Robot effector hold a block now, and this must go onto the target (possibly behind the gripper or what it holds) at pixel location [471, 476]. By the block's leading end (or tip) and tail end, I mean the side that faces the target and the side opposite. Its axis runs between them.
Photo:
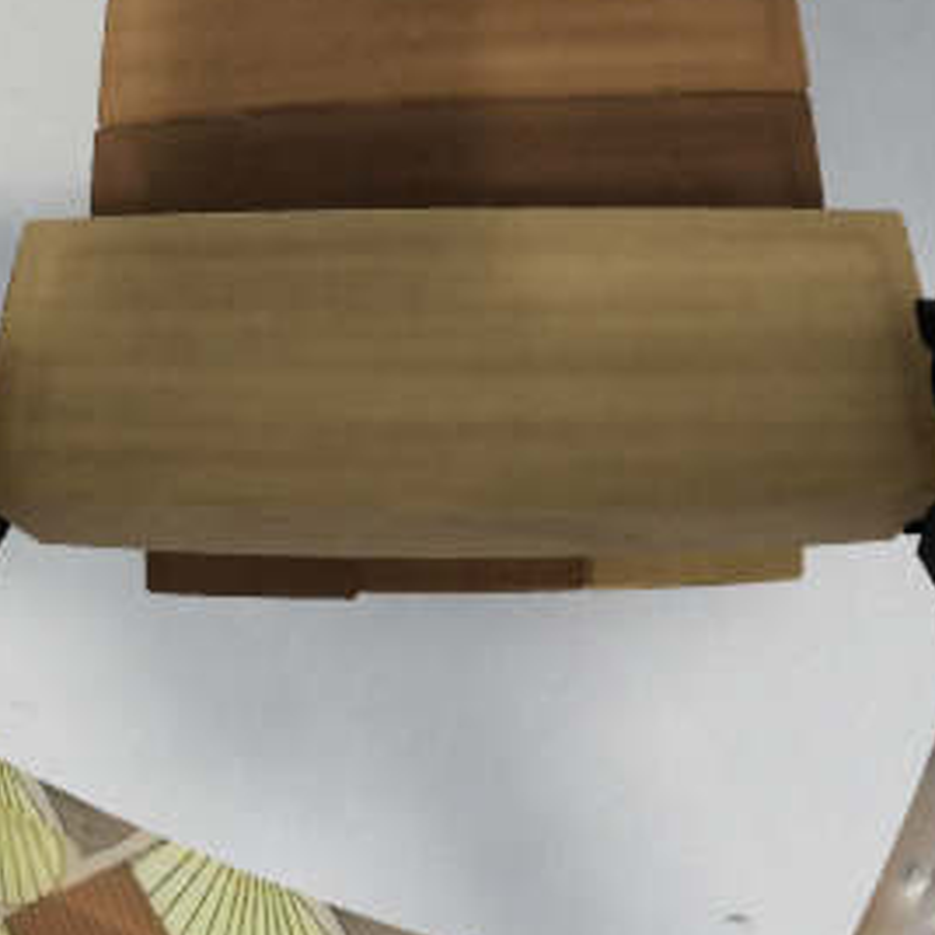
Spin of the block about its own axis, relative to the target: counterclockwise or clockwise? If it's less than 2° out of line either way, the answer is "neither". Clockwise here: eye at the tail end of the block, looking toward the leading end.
neither

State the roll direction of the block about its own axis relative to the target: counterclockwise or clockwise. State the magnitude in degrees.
1° clockwise

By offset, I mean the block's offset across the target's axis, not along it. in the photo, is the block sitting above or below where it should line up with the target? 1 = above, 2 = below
1

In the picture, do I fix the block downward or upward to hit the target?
Fix it downward in the picture.

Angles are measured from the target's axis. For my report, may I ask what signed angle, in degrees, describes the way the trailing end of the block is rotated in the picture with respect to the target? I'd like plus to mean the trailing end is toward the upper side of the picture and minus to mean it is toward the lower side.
+20°

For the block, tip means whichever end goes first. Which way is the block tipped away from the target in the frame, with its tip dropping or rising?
dropping

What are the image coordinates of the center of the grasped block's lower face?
[463, 420]

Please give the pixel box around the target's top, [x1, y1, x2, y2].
[352, 353, 591, 597]

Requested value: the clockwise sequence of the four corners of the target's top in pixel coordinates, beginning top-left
[352, 361], [583, 353], [591, 590], [358, 597]

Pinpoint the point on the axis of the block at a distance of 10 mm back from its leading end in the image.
[460, 364]

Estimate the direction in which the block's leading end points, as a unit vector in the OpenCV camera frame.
[0.03, 0.48, 0.88]

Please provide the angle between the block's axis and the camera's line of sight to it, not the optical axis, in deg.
22

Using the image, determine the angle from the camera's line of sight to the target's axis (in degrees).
2

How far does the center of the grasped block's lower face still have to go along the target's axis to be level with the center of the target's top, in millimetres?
Hard to tell when looking along the axis: about 10 to 21 mm. A side view would settle it.

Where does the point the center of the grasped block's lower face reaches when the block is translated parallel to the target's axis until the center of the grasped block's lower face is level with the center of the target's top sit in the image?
[469, 429]

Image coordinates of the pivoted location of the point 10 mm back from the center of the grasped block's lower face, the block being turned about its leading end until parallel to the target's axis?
[458, 414]

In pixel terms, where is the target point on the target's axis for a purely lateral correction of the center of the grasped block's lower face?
[465, 479]
